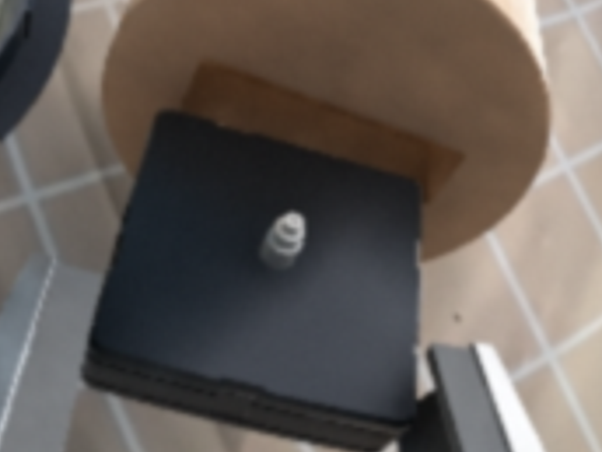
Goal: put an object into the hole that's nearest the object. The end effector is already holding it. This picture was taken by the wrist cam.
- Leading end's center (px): (283,165)
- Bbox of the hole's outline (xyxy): [176, 56, 467, 205]
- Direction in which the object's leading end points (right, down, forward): [0.14, -0.65, 0.75]
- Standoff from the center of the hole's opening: 6.9 mm
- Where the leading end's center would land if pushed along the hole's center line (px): (288,141)

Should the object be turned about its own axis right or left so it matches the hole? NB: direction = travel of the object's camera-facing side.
Right

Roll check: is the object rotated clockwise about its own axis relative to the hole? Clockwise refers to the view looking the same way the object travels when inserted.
No

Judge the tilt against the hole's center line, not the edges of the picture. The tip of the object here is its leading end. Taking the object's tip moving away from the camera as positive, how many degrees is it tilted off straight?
-2°

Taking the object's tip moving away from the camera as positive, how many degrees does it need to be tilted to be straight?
2°

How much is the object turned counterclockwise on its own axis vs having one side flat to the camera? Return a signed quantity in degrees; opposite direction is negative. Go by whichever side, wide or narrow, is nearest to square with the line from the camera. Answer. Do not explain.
-10

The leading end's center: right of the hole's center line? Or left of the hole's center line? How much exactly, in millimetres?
6.9 mm left

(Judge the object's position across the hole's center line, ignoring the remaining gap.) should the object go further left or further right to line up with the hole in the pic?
further right
